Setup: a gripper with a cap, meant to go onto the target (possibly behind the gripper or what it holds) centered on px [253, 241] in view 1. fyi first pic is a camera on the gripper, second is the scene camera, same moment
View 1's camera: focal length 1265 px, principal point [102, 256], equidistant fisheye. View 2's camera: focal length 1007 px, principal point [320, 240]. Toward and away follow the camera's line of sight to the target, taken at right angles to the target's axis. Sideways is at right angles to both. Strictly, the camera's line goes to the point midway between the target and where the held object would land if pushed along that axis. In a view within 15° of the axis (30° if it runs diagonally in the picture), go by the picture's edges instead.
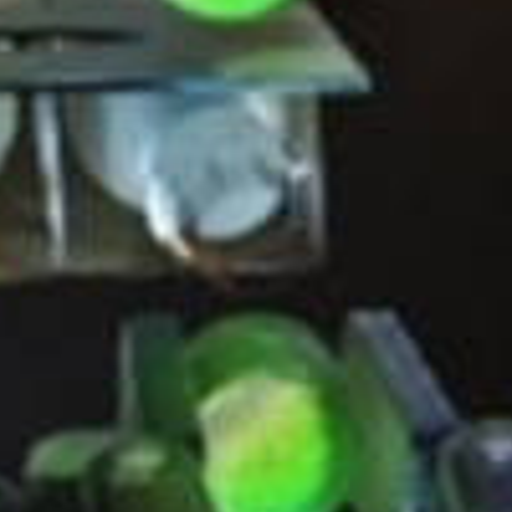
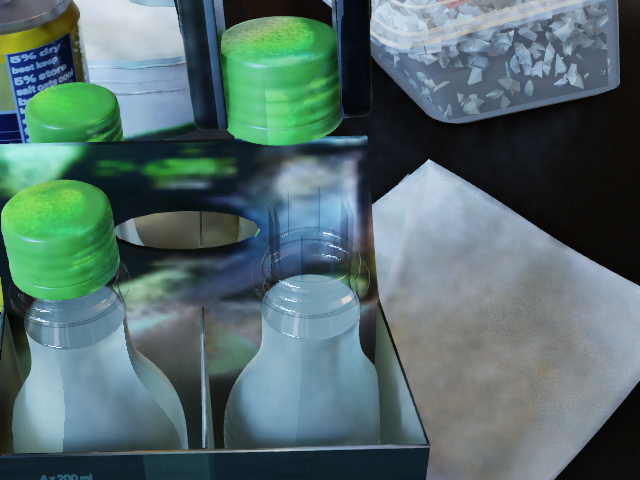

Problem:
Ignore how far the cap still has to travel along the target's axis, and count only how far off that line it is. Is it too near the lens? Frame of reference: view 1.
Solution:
No
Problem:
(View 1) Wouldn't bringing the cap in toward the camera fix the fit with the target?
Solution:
Yes
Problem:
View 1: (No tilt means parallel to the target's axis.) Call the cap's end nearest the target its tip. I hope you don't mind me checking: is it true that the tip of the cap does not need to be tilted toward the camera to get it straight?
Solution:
No
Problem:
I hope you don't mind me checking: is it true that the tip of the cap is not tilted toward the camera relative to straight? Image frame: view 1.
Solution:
Yes
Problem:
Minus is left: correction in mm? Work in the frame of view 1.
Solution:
10 mm
